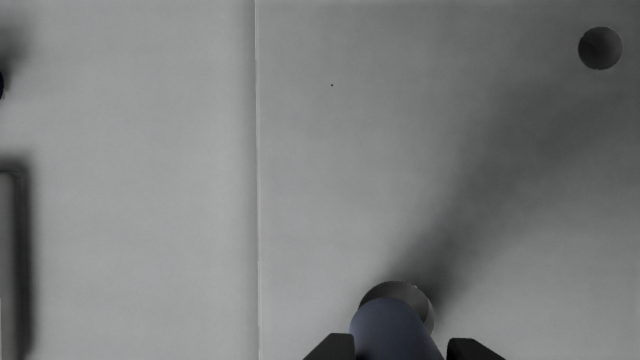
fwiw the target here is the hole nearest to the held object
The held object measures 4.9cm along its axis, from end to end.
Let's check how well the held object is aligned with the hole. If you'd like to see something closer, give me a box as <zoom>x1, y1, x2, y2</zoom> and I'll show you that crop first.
<zoom>310, 200, 470, 360</zoom>
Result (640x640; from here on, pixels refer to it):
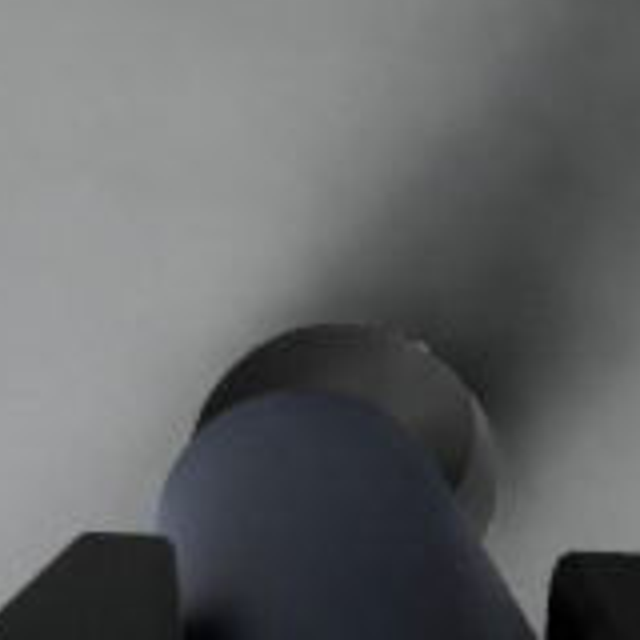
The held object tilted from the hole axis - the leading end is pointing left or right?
left
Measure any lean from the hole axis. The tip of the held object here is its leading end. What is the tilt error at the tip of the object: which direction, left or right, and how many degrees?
Left, 4°
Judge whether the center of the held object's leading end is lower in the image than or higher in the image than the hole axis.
lower
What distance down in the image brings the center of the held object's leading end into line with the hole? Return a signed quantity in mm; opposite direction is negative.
-2
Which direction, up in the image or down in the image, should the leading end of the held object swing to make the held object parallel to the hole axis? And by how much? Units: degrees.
up, 1°
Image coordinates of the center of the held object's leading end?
[304, 535]
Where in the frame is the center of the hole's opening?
[342, 476]
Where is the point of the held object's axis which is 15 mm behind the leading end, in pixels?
[330, 612]
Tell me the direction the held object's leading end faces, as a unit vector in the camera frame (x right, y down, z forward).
[0.02, 0.00, 1.00]
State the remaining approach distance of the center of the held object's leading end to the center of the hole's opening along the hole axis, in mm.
Hard to tell when looking along the axis: roughly 0 to 14 mm. A look from the side would help.
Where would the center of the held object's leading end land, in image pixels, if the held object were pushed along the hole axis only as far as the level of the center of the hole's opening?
[302, 511]
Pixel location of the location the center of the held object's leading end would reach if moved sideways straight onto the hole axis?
[345, 499]
